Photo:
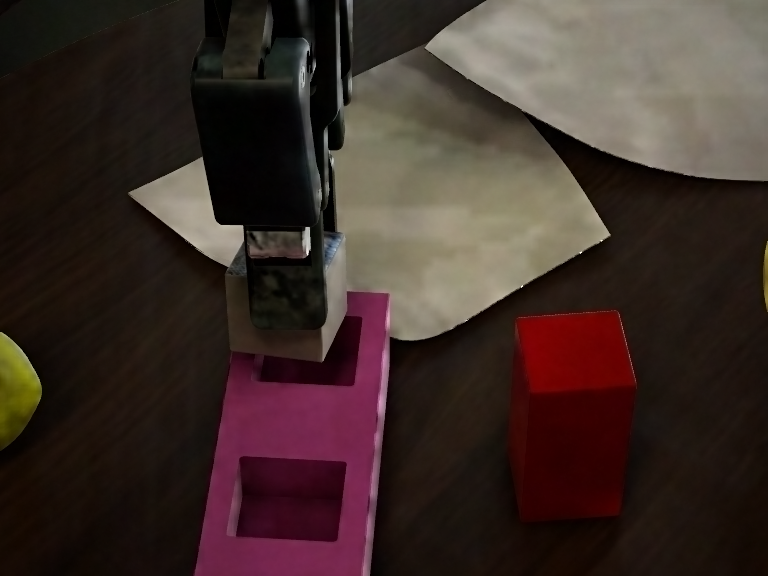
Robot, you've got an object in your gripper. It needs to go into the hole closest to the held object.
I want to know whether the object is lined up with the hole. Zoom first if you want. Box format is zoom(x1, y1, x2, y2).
zoom(140, 220, 370, 450)
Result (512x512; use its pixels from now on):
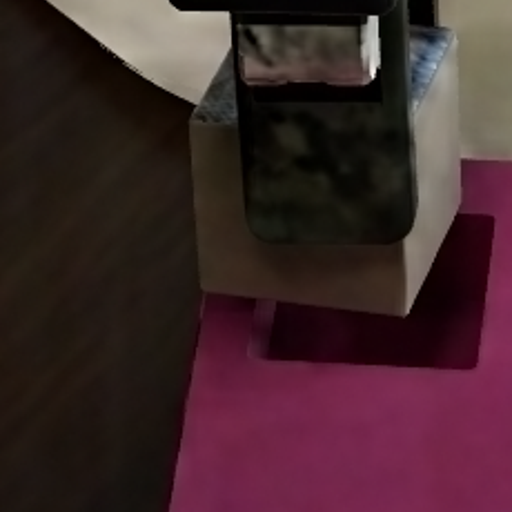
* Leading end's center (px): [332, 248]
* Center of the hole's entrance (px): [373, 285]
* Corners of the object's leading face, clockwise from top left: [259, 178], [463, 203], [409, 320], [199, 294]
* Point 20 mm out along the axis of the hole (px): [369, 178]
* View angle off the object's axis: 54 deg
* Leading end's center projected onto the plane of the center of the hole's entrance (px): [333, 264]
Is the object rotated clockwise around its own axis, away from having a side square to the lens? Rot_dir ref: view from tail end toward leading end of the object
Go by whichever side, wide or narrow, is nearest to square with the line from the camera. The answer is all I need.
Yes
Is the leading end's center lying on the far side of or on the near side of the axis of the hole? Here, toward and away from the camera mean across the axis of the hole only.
Far side
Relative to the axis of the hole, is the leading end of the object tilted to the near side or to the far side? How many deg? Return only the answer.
Near side, 10 deg
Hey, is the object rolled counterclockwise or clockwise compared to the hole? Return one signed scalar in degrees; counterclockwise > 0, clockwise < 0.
-10
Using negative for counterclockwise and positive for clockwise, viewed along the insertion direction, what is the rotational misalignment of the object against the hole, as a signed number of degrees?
+10°
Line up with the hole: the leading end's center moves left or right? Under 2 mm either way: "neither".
Right
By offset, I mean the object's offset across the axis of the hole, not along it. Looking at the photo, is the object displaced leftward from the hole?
Yes
